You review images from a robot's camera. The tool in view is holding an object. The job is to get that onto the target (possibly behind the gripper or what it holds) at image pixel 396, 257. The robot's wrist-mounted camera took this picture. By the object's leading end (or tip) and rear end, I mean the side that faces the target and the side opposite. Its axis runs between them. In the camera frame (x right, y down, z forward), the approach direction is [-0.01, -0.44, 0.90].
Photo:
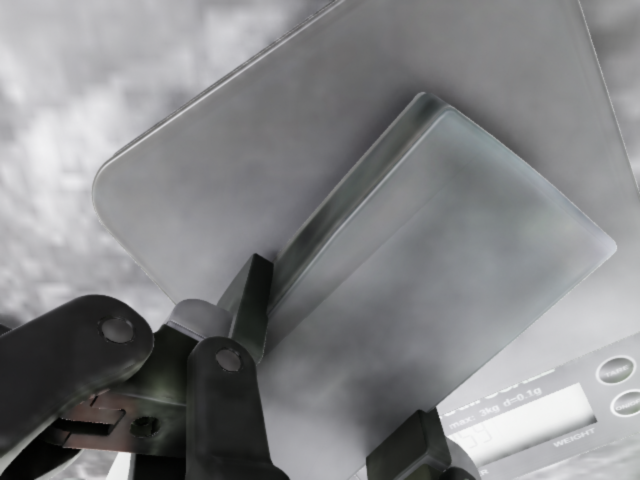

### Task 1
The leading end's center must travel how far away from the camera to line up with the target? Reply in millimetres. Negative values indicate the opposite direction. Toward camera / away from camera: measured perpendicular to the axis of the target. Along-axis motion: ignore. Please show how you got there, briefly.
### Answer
Leading end at [330, 309], target at [396, 257]
Gap along the axis ≈ 1.4 mm
Pushed straight on, it lands at [330, 306]
Its miss has a component of 37.4 px farther from the camera
Scale that way ≈ 2.95 px/mm
Offset = 37.4 / 2.95 = 12.7 mm
So: -12.7
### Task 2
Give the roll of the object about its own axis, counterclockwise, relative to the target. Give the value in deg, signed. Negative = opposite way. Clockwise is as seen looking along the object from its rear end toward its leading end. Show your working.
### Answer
Across its leading end, its midline runs from [263, 266] to [391, 348]
Matched to the target, that would run from [285, 247] to [370, 363]
So it's rolled about 21° counterclockwise
So: 21
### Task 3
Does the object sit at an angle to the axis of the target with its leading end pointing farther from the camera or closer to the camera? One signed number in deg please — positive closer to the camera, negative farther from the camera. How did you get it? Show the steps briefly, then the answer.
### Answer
If it were straight, the object would be seen about 35° from end-on
It's seen about 35° from end-on
Its rear end leans 35 - 35 = 0°
So: 0
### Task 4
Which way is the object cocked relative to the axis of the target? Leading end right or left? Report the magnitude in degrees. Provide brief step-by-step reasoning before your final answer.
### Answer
Leading end at [330, 309]
30 mm back along its center line: [334, 383]
If it were straight, that would be at [334, 383]
The difference has a component of 0.6 px right
At about 4.27 px/mm, that's 0.6 / 4.27 = 0.1 mm
Its rear end leans asin(0.1 / 30) = 0° that way
So: 0 degrees
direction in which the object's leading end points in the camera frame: [-0.01, -0.43, 0.90]
